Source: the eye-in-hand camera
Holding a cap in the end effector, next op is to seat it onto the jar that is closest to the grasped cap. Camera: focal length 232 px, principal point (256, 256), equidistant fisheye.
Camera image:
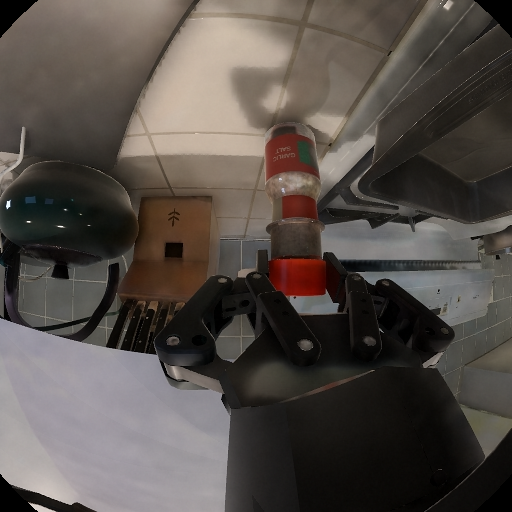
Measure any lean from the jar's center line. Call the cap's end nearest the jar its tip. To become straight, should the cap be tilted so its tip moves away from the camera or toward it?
It should be tilted so its tip moves away from the camera.
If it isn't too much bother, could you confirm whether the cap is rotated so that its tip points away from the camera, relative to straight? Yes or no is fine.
No
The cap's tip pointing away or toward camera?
toward
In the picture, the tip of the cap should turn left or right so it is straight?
left
